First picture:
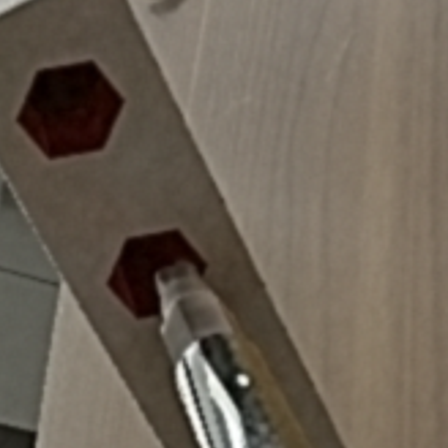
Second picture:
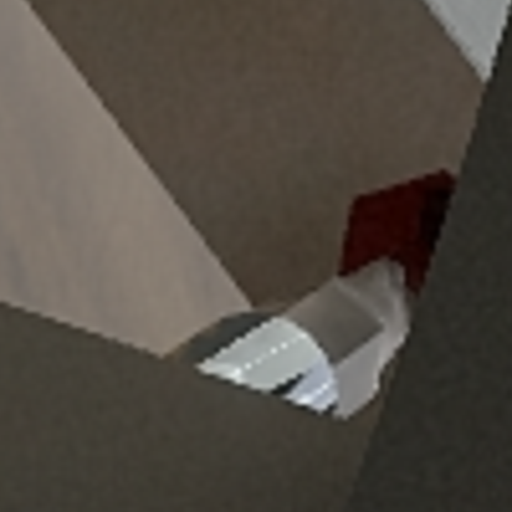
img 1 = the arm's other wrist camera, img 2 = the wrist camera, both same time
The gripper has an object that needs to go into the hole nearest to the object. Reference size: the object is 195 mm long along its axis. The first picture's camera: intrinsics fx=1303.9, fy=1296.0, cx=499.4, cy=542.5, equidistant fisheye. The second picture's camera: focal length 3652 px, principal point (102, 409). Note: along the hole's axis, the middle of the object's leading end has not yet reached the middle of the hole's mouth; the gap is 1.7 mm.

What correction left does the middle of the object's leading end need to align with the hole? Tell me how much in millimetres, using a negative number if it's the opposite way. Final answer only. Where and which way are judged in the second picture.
-1.2
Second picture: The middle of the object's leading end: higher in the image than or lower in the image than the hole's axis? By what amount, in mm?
lower, 1.2 mm
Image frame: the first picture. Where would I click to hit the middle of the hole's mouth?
(157, 274)
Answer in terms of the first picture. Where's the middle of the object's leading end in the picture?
(173, 271)
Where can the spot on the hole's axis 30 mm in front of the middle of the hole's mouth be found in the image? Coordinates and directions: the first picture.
(209, 397)
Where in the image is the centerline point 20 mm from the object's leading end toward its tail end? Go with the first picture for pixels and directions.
(209, 350)
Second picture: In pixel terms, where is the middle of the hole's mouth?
(426, 267)
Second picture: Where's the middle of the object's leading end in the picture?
(397, 292)
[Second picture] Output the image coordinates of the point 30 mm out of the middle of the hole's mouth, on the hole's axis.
(264, 395)
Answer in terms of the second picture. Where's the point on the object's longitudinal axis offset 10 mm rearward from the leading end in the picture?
(344, 331)
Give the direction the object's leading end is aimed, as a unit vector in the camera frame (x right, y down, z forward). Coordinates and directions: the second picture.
[0.36, -0.24, 0.90]
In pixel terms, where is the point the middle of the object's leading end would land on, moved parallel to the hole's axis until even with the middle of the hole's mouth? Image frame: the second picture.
(405, 286)
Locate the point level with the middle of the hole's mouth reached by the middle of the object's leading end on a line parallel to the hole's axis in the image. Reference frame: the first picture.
(170, 266)
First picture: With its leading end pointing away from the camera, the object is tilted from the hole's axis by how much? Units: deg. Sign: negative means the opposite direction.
-1
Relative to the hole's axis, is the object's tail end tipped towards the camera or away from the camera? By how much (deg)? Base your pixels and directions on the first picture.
away, 1 degree
